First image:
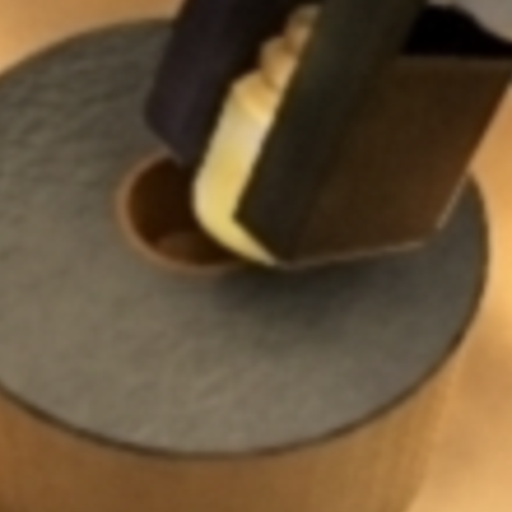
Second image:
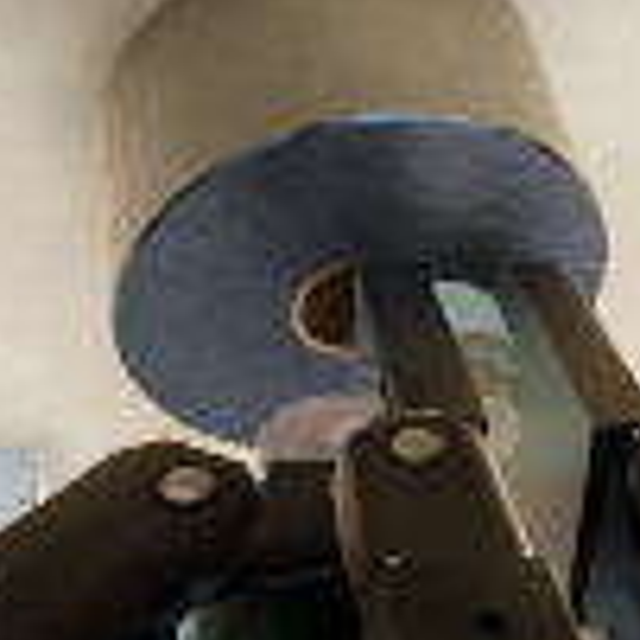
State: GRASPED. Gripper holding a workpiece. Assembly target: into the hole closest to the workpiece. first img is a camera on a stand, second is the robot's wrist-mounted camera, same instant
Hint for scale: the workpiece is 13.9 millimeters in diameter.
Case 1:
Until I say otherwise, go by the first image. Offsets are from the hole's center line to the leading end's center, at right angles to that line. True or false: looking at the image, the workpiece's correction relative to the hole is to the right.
False

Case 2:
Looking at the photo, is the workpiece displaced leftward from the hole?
No

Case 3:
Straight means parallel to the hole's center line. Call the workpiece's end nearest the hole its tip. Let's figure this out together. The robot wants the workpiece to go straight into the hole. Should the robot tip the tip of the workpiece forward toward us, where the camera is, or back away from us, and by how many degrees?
Back away from us, 18 degrees.

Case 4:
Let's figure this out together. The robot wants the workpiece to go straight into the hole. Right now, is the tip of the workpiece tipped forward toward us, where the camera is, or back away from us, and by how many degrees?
Forward toward us, 18 degrees.

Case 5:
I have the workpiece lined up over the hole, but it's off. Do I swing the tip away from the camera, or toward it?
Away from the camera.

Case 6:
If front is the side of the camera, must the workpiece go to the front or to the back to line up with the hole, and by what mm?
To the back, 6.0 mm.

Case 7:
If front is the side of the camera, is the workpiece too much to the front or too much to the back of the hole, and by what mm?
Too much to the front, 6.0 mm.

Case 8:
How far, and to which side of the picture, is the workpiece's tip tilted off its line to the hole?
14° to the left
